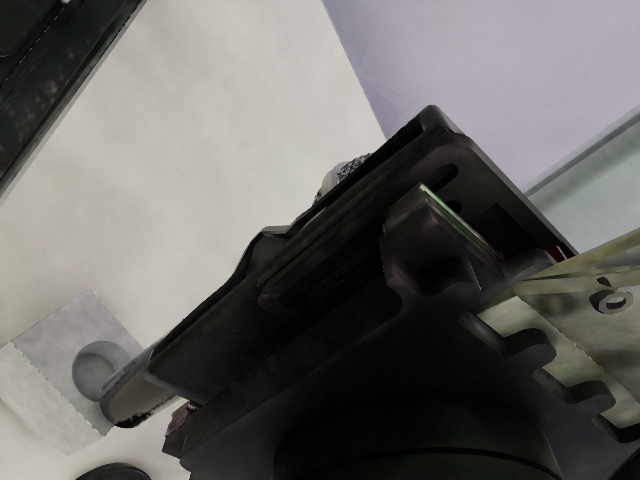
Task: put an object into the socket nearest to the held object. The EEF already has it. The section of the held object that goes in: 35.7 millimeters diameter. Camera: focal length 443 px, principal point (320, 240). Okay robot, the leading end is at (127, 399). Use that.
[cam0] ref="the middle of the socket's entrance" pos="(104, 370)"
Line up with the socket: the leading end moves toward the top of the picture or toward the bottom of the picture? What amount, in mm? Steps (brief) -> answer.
Leading end at (127, 399), socket at (104, 370)
Gap along the axis ≈ 4.6 mm
Pushed straight in, it lands at (123, 401)
Its miss has a component of 36.3 px toward the bottom of the picture
Scale that way ≈ 1.59 px/mm
Offset = 36.3 / 1.59 = 22.8 mm
=> up, 22.8 mm

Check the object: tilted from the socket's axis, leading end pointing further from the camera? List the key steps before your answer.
If it were straight, the object would be seen about 31° from end-on
It's seen about 27° from end-on
Its tail end leans 31 - 27 = 4° nearer to the camera, so its leading end points further from the camera
=> yes

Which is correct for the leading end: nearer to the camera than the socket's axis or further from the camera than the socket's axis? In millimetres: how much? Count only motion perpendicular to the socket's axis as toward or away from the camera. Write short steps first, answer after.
Leading end at (127, 399), socket at (104, 370)
Gap along the axis ≈ 4.6 mm
Pushed straight in, it lands at (123, 401)
Its miss has a component of 1.2 px further from the camera
Scale that way ≈ 1.58 px/mm
Offset = 1.2 / 1.58 = 0.8 mm
=> further, 0.8 mm
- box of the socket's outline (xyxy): [71, 340, 134, 402]
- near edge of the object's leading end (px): (102, 416)
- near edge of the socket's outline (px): (75, 387)
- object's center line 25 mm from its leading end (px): (145, 386)
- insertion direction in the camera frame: [-0.73, 0.47, 0.50]
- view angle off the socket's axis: 30°
